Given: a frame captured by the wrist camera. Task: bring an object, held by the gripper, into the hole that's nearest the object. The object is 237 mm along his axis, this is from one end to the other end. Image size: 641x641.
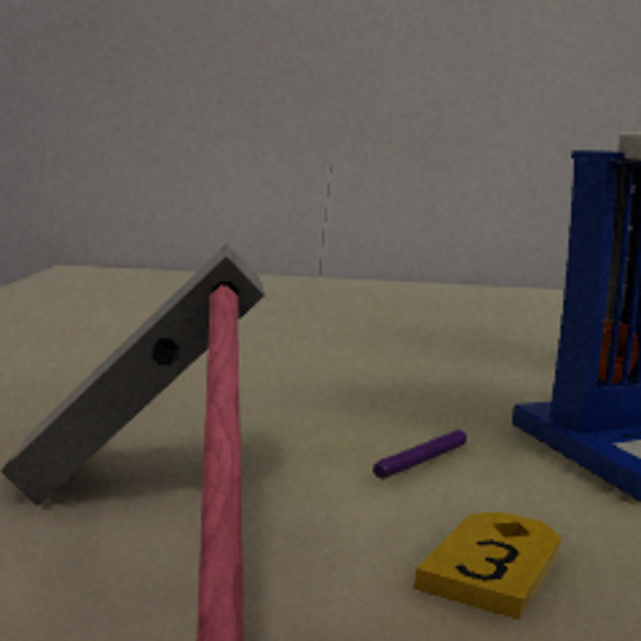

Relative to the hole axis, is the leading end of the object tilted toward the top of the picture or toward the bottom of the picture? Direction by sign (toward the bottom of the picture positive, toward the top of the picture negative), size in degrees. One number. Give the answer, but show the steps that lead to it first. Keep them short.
Leading end at (223, 289)
50 mm back along its center line: (222, 373)
If it were straight, that would be at (222, 318)
The difference has a component of 57.8 px toward the bottom of the picture
At about 3.46 px/mm, that's 57.8 / 3.46 = 16.7 mm
Its back end leans asin(16.7 / 50) = 20° that way, so its leading end points toward the top of the picture
Answer: -20
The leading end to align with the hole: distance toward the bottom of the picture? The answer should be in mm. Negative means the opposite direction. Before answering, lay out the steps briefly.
Leading end at (223, 289), hole at (225, 295)
Gap along the axis ≈ 1.1 mm
Pushed straight in, it lands at (223, 289)
Its miss has a component of 6.3 px toward the top of the picture
Scale that way ≈ 2.88 px/mm
Offset = 6.3 / 2.88 = 2.2 mm
Answer: 2.2
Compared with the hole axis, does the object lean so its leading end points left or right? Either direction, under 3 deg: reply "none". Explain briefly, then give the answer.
Leading end at (223, 289)
50 mm back along its center line: (222, 373)
If it were straight, that would be at (222, 318)
The difference has a component of 0.6 px right
At about 3.56 px/mm, that's 0.6 / 3.56 = 0.2 mm
Its back end leans asin(0.2 / 50) = 0° that way
Answer: none
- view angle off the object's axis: 29 deg
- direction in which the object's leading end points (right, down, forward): [0.00, -0.48, 0.88]
